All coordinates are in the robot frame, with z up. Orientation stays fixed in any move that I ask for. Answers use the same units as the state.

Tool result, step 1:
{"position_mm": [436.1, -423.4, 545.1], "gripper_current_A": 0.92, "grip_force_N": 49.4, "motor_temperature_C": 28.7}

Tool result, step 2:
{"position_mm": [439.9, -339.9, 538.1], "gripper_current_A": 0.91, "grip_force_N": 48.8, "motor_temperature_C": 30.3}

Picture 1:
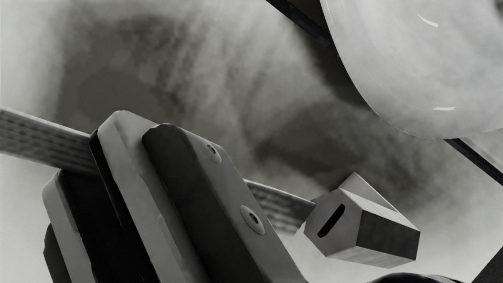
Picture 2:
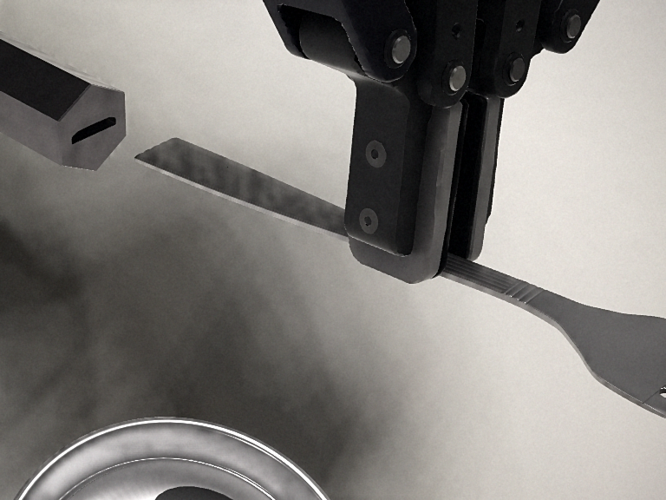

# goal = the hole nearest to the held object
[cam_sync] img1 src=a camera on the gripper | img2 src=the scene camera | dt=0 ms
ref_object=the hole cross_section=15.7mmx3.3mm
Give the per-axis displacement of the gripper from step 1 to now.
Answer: [3.8, 83.5, -7.0]

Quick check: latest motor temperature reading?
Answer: 30.3 C

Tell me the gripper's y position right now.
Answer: -339.9

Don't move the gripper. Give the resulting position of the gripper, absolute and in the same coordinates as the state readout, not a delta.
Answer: [439.9, -339.9, 538.1]
